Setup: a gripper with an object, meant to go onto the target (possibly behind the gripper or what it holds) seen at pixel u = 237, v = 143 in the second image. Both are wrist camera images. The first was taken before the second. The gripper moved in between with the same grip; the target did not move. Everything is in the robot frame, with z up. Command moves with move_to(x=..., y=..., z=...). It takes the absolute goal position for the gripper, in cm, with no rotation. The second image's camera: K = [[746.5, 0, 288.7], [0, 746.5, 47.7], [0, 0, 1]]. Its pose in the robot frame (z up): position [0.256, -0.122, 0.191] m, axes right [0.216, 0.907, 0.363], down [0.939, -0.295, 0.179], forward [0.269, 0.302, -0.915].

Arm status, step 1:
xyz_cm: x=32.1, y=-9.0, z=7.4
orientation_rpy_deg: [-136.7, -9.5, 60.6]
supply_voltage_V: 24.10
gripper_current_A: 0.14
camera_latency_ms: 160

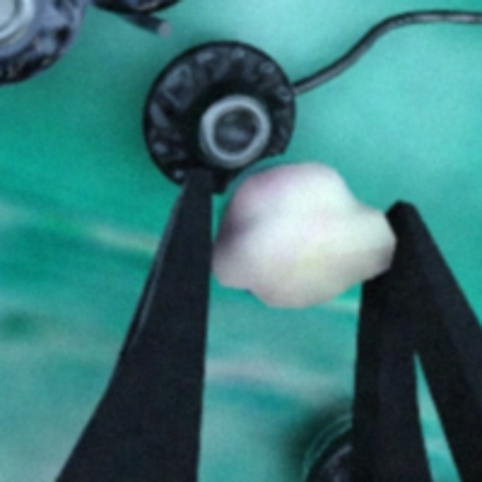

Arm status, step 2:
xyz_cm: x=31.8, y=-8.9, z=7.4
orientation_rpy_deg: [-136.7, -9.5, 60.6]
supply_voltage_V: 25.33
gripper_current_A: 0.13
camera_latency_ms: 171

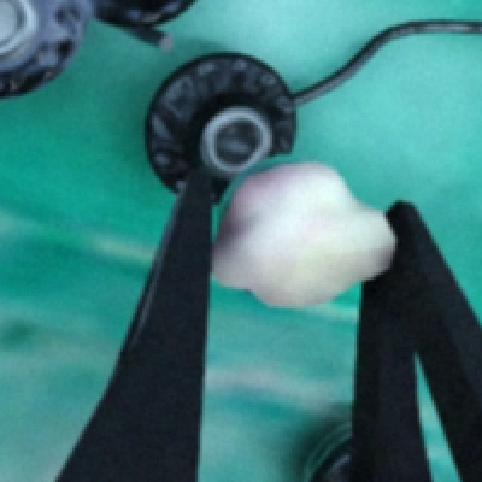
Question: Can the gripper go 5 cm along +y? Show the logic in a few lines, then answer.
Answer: Now at x=31.8, y=-8.9, z=7.4
Move by x=0.0, y=5.0, z=0.0
x: 31.8 + 0.0 = 31.8
y: -8.9 + 5.0 = -3.9
z: 7.4 + 0.0 = 7.4
Final answer: move_to(x=31.8, y=-3.9, z=7.4)
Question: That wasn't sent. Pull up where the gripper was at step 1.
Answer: x=32.1, y=-9.0, z=7.4
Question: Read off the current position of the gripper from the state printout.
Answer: x=31.8, y=-8.9, z=7.4
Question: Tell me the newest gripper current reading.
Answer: 0.13 A
